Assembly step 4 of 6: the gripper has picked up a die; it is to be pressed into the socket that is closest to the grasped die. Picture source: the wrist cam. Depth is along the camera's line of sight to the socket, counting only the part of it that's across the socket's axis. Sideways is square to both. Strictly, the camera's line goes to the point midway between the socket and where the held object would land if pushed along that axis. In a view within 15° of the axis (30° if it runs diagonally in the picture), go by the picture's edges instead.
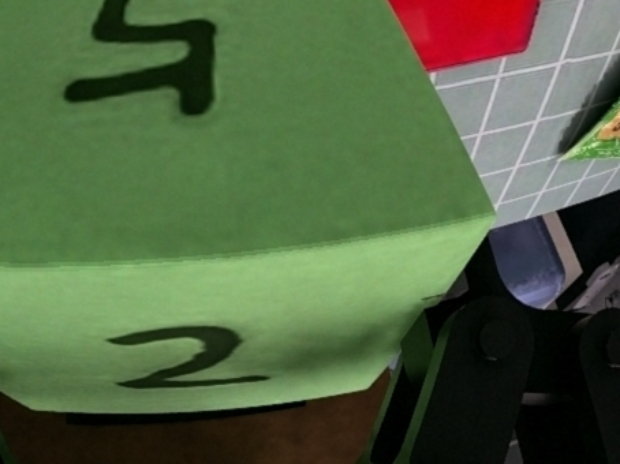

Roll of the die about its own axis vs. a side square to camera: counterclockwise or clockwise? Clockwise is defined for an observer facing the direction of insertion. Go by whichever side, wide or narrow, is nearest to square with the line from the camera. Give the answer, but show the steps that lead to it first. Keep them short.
Across its leading end, its midline runs from (45, 269) to (339, 249)
Square to the camera, that would run from (45, 288) to (334, 230)
So it's rolled about 8° clockwise
=> Clockwise

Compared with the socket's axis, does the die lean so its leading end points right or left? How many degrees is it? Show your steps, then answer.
Leading end at (190, 264)
50 mm back along its center line: (162, 124)
If it were straight, that would be at (134, 133)
The difference has a component of 29.4 px right
At about 6.16 px/mm, that's 29.4 / 6.16 = 4.8 mm
Its back end leans asin(4.8 / 50) = 6° that way, so its leading end points left
=> Left, 6°

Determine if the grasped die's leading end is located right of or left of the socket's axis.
Right

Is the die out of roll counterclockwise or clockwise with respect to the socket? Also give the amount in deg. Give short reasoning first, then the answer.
Across its leading end, its midline runs from (45, 269) to (339, 249)
Matched to the socket, that would run from (45, 270) to (339, 247)
So it's rolled about 1° clockwise
=> Clockwise, 1°

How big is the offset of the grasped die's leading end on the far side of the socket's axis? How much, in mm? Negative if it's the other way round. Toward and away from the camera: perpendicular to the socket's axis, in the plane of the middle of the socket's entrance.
-10.9

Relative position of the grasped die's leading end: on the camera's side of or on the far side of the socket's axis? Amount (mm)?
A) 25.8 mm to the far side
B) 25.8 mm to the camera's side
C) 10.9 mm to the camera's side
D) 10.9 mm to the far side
C
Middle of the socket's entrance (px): (176, 312)
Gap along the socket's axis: 47.7 mm
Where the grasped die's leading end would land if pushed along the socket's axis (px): (218, 325)
